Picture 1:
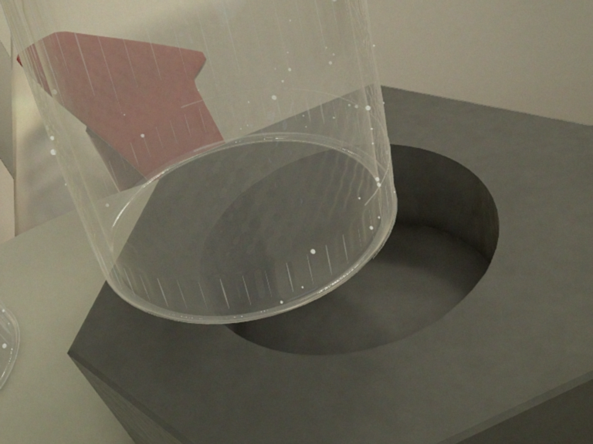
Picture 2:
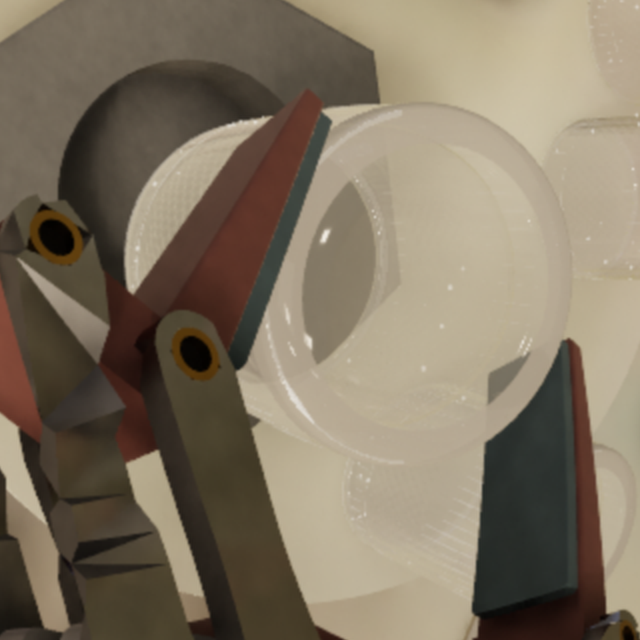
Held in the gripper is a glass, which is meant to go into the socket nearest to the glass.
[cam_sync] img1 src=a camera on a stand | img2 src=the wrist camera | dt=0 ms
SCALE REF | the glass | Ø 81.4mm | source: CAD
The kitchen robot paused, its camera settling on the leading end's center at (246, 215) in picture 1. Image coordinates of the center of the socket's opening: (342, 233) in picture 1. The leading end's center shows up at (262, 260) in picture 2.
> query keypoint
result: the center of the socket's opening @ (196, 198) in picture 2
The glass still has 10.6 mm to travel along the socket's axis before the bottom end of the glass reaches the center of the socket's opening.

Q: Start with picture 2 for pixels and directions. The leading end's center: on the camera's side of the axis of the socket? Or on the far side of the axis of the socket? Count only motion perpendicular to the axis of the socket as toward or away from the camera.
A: far side

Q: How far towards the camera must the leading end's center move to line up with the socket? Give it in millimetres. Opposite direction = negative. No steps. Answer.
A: 19.3

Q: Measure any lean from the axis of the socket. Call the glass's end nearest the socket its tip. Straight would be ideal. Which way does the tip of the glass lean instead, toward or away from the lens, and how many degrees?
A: Away from the lens, 5.6°

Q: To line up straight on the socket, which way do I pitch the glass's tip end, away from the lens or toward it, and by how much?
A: Toward the lens, 5.6°
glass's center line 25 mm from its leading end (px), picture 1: (226, 137)
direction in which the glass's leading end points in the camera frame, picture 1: [0.16, 0.77, 0.61]
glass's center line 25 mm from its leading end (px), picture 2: (295, 266)
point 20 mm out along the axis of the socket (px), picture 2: (221, 200)
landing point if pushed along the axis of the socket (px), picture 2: (247, 256)
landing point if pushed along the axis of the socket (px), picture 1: (258, 243)
